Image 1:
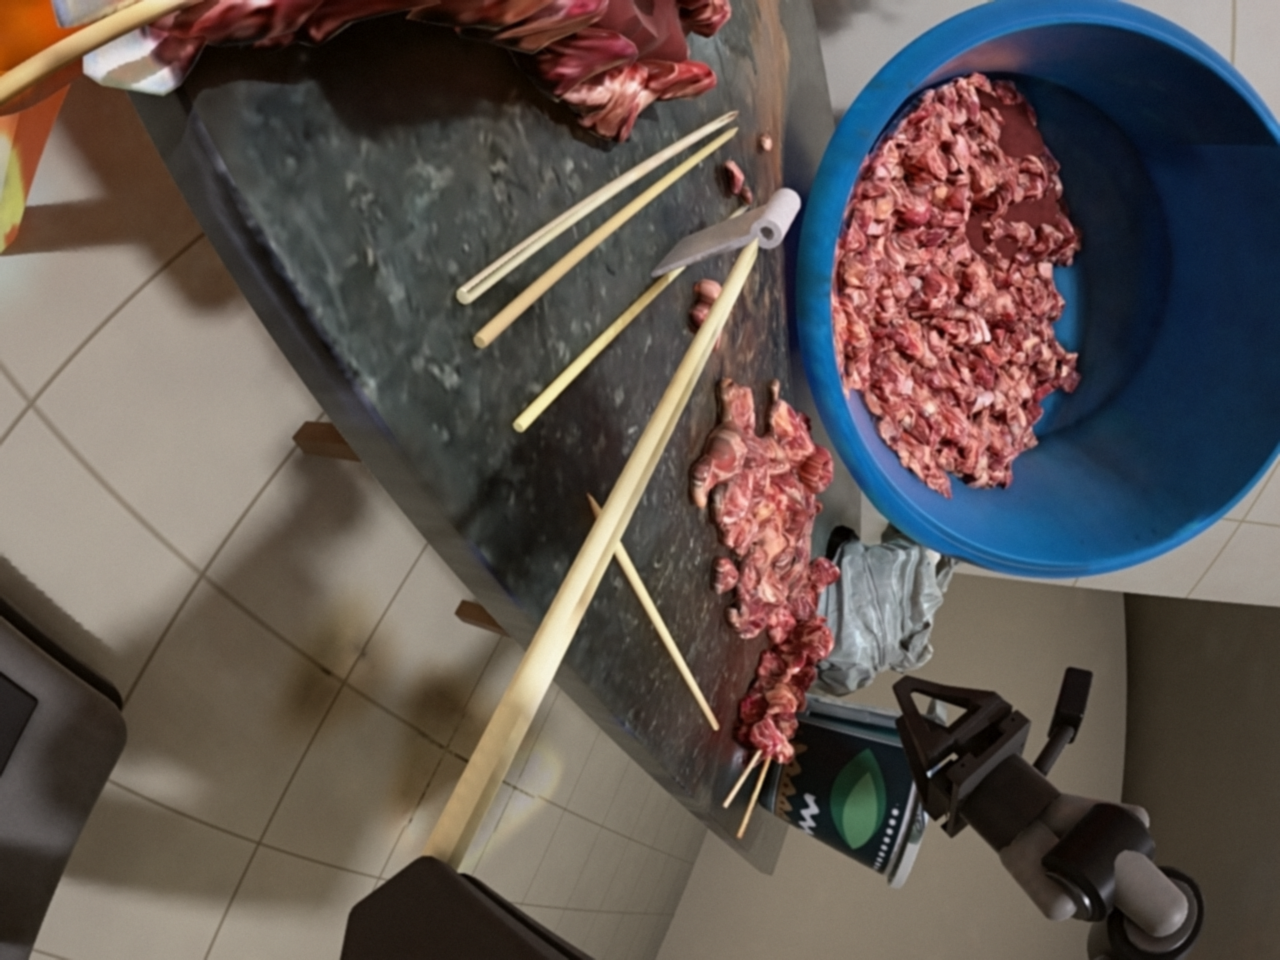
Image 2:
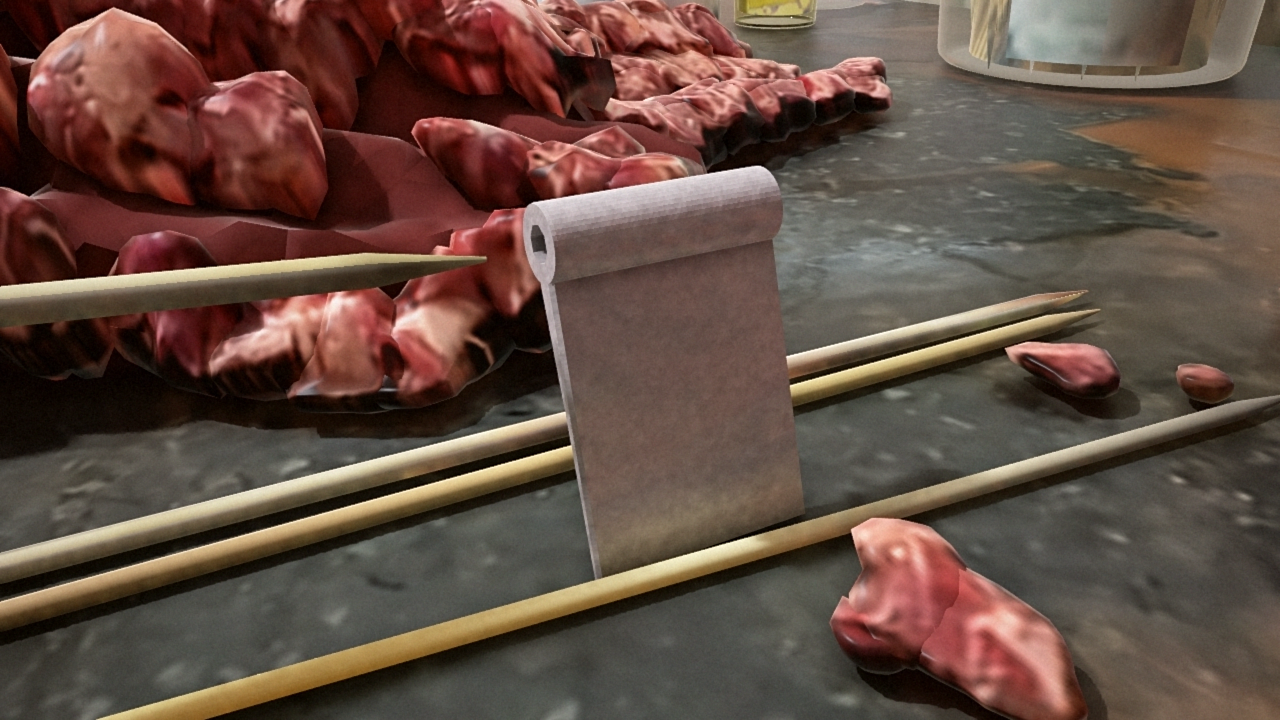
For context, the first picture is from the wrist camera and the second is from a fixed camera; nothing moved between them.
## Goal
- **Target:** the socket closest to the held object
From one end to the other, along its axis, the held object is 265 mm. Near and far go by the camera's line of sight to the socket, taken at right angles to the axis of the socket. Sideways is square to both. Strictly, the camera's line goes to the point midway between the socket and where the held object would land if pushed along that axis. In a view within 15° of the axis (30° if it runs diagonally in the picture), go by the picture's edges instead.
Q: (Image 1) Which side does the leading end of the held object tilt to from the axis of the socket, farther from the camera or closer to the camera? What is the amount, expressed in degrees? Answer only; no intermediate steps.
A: 4.2° farther
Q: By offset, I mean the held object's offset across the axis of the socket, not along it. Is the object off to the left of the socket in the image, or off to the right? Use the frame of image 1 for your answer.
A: It's off to the left.
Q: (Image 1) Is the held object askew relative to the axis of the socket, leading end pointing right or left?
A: left
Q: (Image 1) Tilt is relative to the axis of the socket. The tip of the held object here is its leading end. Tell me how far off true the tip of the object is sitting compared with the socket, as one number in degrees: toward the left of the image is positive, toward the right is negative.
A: 2.1°
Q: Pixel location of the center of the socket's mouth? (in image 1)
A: (766, 233)
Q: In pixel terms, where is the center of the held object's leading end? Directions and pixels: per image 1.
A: (757, 238)
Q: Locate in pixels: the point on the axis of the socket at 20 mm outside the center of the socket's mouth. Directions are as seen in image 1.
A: (752, 255)
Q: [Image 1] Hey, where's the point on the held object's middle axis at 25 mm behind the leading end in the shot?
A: (743, 264)
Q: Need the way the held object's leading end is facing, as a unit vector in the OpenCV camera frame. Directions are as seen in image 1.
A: [0.33, -0.66, 0.67]
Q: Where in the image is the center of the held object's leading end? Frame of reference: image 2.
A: (486, 259)
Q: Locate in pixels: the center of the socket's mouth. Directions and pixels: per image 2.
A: (538, 244)
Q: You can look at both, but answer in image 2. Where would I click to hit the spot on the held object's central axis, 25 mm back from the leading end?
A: (299, 277)
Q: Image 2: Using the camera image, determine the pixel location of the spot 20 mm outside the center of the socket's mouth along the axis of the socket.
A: (399, 270)
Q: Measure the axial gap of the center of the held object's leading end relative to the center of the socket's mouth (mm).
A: 7
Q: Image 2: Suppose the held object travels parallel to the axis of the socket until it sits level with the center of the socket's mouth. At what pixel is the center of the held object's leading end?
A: (535, 250)
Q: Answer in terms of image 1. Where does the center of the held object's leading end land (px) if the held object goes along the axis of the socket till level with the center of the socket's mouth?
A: (762, 230)
